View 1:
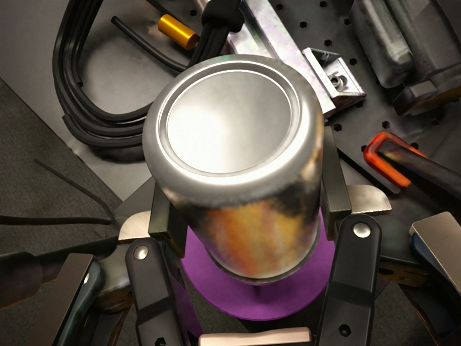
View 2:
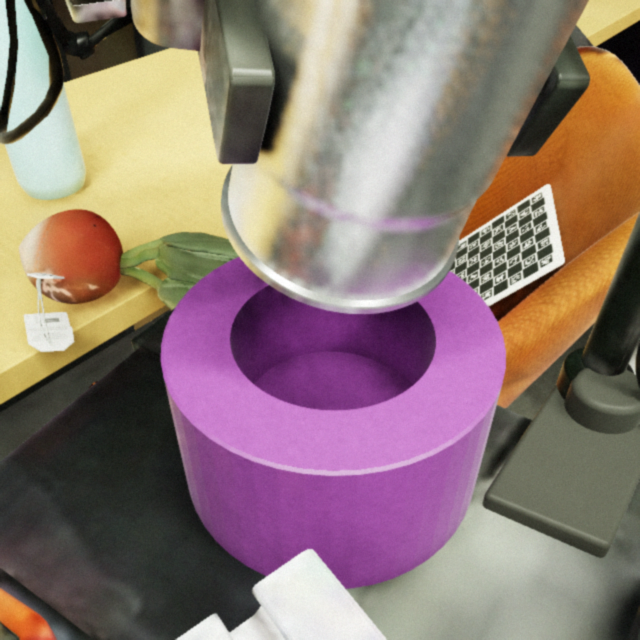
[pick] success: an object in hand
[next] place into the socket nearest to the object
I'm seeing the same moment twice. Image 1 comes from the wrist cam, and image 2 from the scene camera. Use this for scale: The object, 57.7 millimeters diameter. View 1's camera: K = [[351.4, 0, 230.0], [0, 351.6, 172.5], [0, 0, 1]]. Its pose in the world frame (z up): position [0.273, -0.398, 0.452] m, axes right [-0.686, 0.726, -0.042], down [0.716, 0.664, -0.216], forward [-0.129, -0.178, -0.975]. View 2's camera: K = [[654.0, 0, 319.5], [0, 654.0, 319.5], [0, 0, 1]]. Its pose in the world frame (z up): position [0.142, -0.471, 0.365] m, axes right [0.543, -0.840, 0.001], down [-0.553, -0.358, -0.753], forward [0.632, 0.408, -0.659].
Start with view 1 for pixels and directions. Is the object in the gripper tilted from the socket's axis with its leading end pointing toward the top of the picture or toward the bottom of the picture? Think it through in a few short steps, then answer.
Leading end at (259, 221)
50 mm back along its center line: (244, 172)
If it were straight, that would be at (264, 210)
The difference has a component of 38.9 px toward the top of the picture
At about 2.8 px/mm, that's 38.9 / 2.8 = 13.9 mm
Its tail end leans asin(13.9 / 50) = 16° that way, so its leading end points toward the bottom of the picture
So: Down

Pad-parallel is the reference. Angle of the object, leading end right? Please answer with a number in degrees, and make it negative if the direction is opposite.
0

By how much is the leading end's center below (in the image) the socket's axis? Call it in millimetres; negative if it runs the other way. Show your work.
Leading end at (259, 221), socket at (258, 234)
Gap along the axis ≈ 41.6 mm
Pushed straight in, it lands at (256, 227)
Its miss has a component of 6.7 px toward the top of the picture
Scale that way ≈ 1.7 px/mm
Offset = 6.7 / 1.7 = 3.9 mm
So: -3.9
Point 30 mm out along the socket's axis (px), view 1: (260, 231)
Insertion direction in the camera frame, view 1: [0.04, 0.22, 0.98]
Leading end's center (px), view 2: (341, 214)
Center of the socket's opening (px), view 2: (332, 332)
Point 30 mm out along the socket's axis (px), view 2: (334, 245)
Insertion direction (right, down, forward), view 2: [0.00, 0.75, 0.66]
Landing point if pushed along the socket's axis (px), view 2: (338, 341)
